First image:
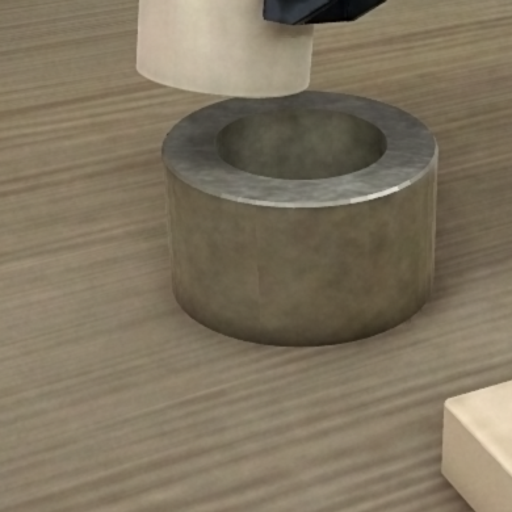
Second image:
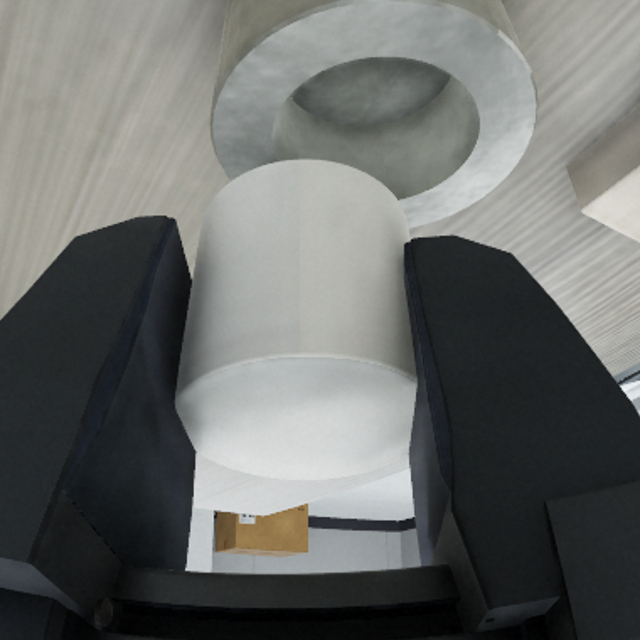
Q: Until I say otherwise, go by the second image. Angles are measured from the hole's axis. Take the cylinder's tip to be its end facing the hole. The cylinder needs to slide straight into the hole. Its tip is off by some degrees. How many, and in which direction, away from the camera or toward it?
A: 11 degrees, away from the camera.
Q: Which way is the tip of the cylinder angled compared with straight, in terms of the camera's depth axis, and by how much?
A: Away from the camera, 11°
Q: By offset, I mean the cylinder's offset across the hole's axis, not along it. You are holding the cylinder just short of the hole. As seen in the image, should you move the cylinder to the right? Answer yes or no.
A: Yes
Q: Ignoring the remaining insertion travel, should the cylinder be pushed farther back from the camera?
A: No.
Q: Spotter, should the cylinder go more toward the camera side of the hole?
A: Yes
